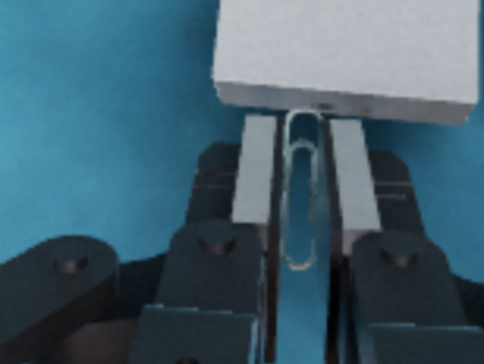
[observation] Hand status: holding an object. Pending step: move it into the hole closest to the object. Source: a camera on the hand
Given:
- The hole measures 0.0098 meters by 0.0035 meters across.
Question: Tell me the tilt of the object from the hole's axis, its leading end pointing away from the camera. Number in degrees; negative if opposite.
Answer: -3
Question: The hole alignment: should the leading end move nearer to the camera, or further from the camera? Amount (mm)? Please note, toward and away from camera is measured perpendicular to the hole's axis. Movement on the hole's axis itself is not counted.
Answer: Unclear from this view: probably between 2.0 mm further and 13.0 mm further. A closer look or another angle would help.
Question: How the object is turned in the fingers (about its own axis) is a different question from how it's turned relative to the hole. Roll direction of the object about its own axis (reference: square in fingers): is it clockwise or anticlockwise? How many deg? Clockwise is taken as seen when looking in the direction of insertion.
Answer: Unclear from this view: probably between 22° clockwise and 14° anticlockwise. I'd look again from closer, or from another side.
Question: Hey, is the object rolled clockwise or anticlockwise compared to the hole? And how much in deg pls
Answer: Can't tell exactly from this view: probably between 25° clockwise and 11° anticlockwise. I'd look again from closer, or from another side.
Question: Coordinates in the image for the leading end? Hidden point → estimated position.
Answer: x=305, y=106
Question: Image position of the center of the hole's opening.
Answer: x=341, y=108
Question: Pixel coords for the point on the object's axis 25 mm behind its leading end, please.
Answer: x=296, y=251
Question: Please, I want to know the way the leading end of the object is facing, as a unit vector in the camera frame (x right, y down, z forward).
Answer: [0.11, -0.94, 0.33]
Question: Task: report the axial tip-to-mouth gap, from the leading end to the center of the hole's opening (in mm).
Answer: 1.4 mm
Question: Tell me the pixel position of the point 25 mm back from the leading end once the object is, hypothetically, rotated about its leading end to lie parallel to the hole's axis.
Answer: x=295, y=250
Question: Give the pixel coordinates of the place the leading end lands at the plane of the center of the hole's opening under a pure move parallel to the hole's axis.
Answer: x=306, y=98
